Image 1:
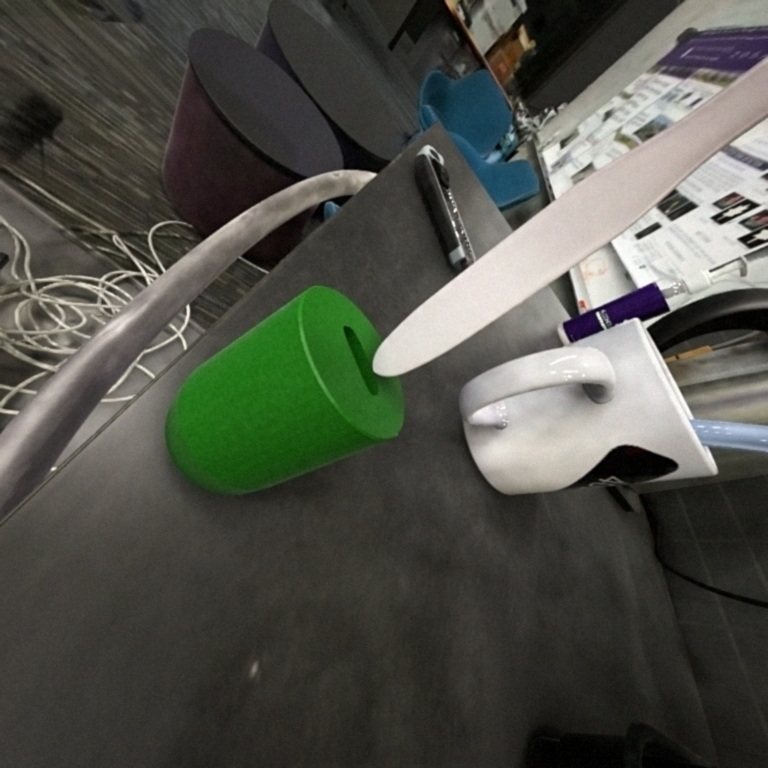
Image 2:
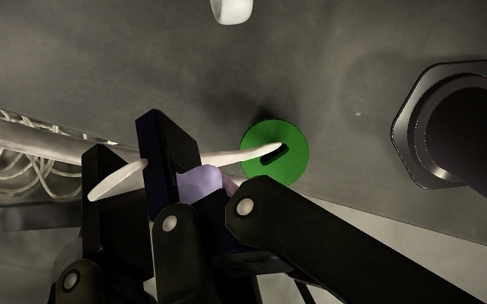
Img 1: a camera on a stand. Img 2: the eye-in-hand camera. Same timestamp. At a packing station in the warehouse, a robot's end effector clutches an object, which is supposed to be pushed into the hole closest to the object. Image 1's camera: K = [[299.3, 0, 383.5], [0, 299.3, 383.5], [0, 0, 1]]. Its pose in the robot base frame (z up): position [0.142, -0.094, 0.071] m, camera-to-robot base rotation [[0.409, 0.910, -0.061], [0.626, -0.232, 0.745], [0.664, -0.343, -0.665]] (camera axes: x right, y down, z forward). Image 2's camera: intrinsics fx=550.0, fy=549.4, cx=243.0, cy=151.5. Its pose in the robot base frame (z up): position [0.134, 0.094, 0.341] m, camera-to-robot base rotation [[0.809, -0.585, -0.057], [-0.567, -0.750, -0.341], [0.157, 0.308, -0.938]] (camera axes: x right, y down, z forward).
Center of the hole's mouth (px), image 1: (362, 360)
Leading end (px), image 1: (374, 371)
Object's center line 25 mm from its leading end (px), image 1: (452, 314)
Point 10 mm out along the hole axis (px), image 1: (393, 343)
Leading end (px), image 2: (276, 147)
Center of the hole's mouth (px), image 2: (273, 154)
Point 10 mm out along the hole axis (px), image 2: (274, 154)
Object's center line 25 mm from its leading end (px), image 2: (268, 148)
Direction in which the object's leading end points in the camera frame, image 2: [0.25, -0.05, 0.97]
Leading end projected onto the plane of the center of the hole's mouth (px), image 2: (276, 147)
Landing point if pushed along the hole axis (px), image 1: (371, 372)
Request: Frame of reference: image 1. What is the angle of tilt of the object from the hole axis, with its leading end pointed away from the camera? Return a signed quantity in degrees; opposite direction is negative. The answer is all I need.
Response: -9
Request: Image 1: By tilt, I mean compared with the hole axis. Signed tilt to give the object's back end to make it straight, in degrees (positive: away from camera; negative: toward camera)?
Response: -9°
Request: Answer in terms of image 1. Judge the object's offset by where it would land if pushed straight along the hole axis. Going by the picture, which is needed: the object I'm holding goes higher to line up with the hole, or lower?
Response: higher
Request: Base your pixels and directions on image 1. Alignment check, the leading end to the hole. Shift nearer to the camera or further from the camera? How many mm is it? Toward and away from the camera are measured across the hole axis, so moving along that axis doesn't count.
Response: 1.9 mm nearer
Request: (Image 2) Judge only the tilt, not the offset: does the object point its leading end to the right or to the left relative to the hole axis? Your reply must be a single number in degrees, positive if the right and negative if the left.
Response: +12
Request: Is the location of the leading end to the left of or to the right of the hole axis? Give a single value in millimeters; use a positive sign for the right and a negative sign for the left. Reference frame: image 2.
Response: +1.6
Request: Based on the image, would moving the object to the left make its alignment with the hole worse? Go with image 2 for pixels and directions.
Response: No
